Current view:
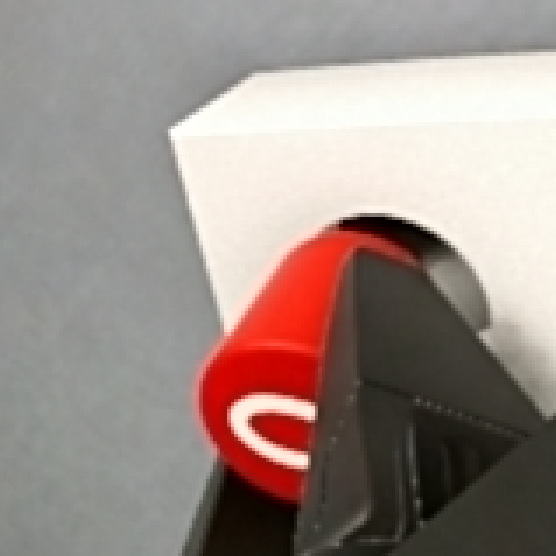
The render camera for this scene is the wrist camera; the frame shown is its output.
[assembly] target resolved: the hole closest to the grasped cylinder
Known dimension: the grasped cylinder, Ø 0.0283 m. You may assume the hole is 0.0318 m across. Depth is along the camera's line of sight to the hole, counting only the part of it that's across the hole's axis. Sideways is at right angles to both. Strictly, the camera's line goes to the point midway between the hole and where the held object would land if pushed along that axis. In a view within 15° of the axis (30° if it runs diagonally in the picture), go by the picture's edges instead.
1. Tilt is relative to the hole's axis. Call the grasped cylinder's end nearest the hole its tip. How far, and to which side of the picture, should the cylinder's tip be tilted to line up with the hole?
5° to the right

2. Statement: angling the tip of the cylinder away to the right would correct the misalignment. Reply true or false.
true

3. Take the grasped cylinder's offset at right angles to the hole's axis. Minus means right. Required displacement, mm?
-3.4 mm
